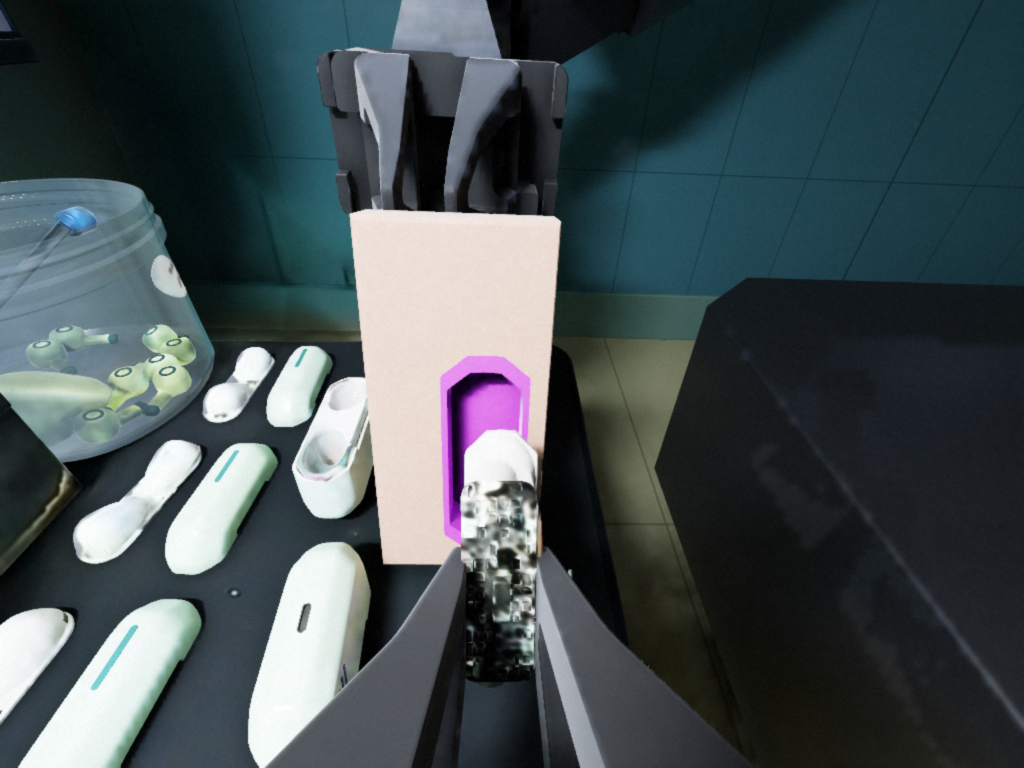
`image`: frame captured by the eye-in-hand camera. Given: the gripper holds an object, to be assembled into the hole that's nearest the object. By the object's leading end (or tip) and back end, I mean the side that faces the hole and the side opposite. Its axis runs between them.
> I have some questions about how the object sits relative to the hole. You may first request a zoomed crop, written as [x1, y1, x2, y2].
[310, 220, 720, 630]
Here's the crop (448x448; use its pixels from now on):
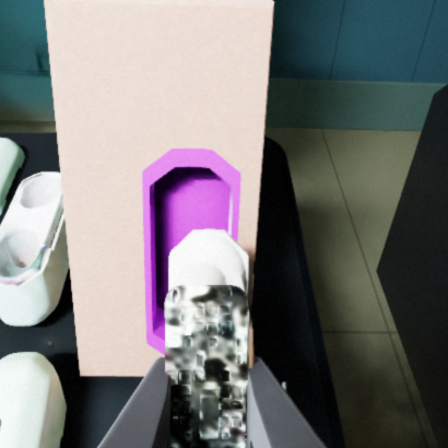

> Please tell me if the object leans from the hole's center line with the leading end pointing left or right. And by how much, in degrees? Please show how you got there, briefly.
Leading end at (208, 348)
20 mm back along its center line: (209, 397)
If it were straight, that would be at (208, 421)
The difference has a component of 0.0 px left
At about 5.25 px/mm, that's 0.0 / 5.25 = 0.0 mm
Its back end leans asin(0.0 / 20) = 0° that way
So: 0 deg

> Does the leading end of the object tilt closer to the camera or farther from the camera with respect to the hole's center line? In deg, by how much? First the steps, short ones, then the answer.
Leading end at (208, 348)
20 mm back along its center line: (209, 397)
If it were straight, that would be at (208, 421)
The difference has a component of 20.7 px closer to the camera
At about 3.85 px/mm, that's 20.7 / 3.85 = 5.4 mm
Its back end leans asin(5.4 / 20) = 16° that way, so its leading end points farther from the camera
So: farther, 16 deg

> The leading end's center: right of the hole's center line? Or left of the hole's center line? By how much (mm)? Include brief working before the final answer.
Leading end at (208, 348), hole at (190, 265)
Gap along the axis ≈ 33.2 mm
Pushed straight in, it lands at (207, 266)
Its miss has a component of 17.1 px right
Scale that way ≈ 3.5 px/mm
Offset = 17.1 / 3.5 = 4.9 mm
So: right, 4.9 mm

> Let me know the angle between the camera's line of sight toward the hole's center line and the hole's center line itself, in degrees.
33 deg

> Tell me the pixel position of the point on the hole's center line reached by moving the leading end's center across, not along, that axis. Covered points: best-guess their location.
(186, 346)
